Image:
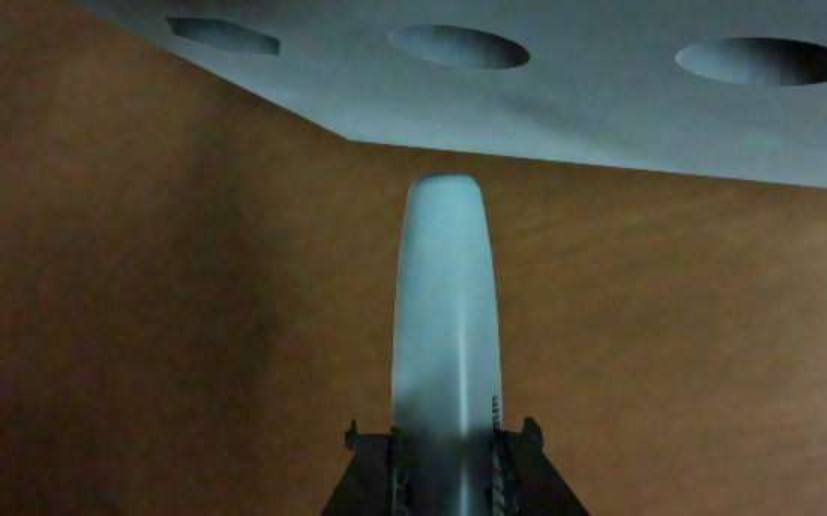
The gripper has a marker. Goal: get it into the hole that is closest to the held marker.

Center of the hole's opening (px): (459, 48)
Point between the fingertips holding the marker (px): (449, 480)
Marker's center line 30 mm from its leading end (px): (447, 445)
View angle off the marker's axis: 85.6 degrees
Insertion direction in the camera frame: [0.16, -0.98, 0.11]
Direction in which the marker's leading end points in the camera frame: [-0.01, -1.00, 0.07]
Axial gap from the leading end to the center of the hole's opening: 12.1 mm
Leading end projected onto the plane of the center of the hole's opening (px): (460, 70)
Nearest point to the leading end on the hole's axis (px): (440, 162)
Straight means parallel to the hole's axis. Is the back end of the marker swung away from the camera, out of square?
Yes
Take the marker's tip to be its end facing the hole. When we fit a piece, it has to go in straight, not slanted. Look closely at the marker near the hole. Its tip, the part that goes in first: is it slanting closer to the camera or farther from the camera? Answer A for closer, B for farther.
A
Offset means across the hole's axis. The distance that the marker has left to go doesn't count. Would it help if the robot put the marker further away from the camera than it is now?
No
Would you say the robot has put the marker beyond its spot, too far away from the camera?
Yes
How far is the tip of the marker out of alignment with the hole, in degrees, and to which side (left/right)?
9.7 degrees, left
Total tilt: 10.0 degrees
